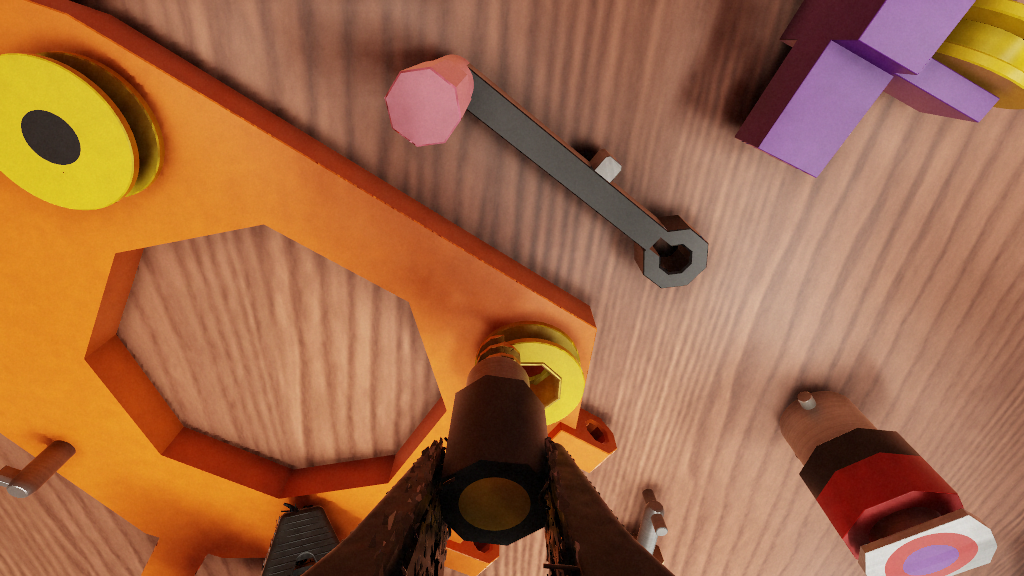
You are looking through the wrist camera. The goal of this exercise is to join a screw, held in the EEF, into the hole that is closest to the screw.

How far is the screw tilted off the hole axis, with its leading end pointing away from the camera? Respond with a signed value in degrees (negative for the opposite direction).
6

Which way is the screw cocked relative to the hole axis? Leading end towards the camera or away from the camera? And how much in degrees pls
Away, 6°

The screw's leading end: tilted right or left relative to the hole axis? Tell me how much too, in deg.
0°

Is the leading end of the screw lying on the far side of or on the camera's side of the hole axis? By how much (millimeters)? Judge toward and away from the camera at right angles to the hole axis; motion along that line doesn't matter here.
Camera's side, 14.8 mm

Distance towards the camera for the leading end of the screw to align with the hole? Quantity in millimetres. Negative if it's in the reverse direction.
-14.8

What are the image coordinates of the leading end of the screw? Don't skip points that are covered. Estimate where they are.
(498, 351)

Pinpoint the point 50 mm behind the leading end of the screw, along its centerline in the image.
(495, 489)

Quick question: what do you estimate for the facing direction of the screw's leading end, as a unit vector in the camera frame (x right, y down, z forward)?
[-0.01, -0.39, 0.92]

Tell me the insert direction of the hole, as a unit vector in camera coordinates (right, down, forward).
[-0.01, -0.48, 0.88]

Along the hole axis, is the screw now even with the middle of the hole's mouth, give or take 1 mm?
Yes

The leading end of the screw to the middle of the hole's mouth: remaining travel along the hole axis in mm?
0.7 mm

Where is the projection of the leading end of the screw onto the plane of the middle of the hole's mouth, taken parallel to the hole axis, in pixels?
(499, 350)
